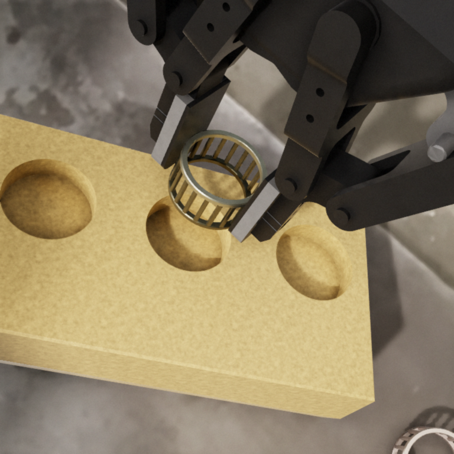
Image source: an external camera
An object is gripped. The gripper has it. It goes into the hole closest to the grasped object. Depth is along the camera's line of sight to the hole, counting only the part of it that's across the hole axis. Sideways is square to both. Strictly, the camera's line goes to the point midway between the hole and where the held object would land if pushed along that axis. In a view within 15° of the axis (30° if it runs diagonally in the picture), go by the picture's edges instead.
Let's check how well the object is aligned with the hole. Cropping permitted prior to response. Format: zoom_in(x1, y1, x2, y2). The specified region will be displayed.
zoom_in(100, 100, 310, 310)
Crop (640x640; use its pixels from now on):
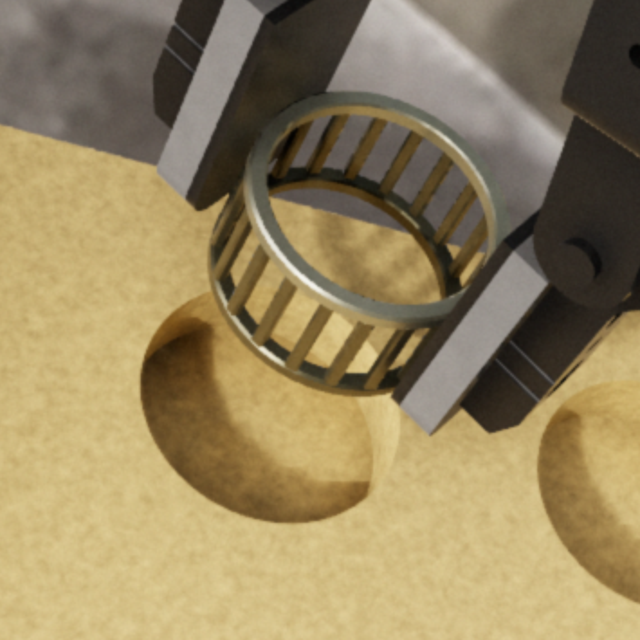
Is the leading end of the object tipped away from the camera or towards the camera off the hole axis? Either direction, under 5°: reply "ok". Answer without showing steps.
ok
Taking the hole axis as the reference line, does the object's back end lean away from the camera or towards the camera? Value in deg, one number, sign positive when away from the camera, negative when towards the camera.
1
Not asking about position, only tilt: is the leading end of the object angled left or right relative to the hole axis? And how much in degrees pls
0°
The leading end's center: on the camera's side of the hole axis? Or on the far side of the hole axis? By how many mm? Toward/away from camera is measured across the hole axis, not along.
9.1 mm to the far side
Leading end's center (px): (334, 283)
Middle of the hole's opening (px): (272, 400)
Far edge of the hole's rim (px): (328, 307)
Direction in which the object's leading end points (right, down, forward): [-0.34, 0.50, 0.80]
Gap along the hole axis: 16.4 mm
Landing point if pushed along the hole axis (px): (295, 348)
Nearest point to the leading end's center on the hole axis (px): (310, 337)
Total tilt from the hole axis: 1°
